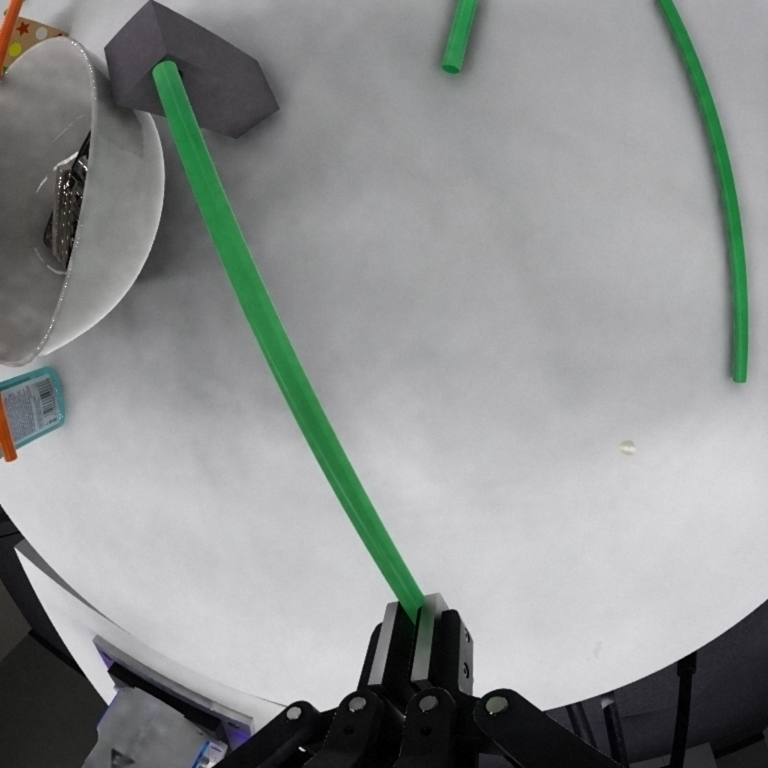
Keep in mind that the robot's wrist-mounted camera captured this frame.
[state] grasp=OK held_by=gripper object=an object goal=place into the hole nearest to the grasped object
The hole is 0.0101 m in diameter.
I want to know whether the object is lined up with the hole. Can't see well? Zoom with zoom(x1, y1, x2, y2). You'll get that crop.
zoom(90, 10, 220, 140)
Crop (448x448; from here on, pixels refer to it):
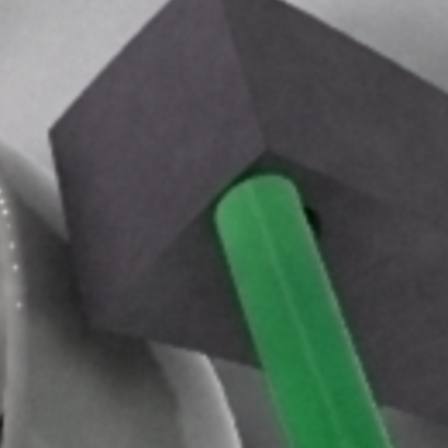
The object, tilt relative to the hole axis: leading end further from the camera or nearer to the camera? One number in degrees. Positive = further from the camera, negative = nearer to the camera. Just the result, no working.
2
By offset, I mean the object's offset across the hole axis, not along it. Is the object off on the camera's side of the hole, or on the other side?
the camera's side
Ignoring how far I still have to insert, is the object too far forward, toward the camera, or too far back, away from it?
It's too far forward.
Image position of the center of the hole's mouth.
[274, 239]
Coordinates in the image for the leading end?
[255, 205]
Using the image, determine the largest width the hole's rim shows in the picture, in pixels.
102
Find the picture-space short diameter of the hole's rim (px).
59
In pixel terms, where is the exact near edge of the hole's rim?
[265, 210]
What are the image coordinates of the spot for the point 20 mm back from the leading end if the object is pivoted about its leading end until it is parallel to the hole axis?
[301, 344]
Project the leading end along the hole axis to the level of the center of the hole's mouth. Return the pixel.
[251, 192]
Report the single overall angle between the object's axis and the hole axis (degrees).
2
